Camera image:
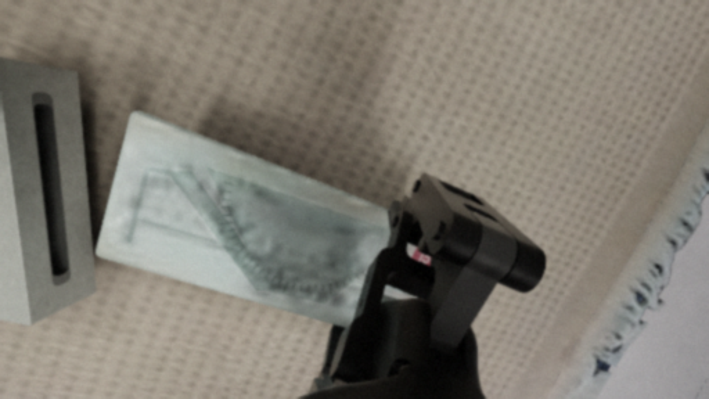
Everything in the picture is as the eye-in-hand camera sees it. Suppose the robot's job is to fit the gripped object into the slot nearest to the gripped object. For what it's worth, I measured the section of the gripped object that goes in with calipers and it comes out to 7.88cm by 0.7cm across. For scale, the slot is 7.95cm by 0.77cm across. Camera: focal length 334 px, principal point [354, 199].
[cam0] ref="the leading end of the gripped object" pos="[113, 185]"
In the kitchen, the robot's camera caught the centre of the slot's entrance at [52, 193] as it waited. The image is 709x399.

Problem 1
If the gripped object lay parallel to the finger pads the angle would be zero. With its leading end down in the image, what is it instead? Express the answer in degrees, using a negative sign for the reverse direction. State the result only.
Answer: -1

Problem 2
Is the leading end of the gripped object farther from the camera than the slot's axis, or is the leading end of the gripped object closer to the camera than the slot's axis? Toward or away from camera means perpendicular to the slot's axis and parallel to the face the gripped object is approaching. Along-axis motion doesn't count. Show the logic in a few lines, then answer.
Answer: Leading end at [113, 185], slot at [52, 193]
Gap along the axis ≈ 19.7 mm
Pushed straight in, it lands at [78, 181]
Its miss has a component of 23.5 px farther from the camera
Scale that way ≈ 2.11 px/mm
Offset = 23.5 / 2.11 = 11.1 mm
=> farther

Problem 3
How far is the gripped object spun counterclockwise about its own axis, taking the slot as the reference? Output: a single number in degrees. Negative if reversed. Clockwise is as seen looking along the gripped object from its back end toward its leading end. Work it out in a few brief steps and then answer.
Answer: Across its leading end, its midline runs from [96, 253] to [133, 109]
Matched to the slot, that would run from [93, 255] to [135, 109]
So it's rolled about 4° counterclockwise
=> 4

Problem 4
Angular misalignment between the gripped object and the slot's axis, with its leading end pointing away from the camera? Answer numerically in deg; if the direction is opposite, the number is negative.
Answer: -23

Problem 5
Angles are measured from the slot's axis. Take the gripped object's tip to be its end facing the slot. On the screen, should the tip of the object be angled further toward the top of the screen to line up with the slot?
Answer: No

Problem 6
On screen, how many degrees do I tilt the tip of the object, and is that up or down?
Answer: 14°, down

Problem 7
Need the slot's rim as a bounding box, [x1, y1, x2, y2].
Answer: [33, 103, 69, 278]

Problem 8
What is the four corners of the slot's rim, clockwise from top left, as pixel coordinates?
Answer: [33, 103], [52, 104], [69, 271], [53, 278]

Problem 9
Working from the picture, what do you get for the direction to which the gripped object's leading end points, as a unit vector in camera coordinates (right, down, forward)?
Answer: [-0.91, -0.36, -0.22]

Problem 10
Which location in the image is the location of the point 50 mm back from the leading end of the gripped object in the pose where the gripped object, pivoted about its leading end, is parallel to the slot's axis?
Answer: [208, 196]
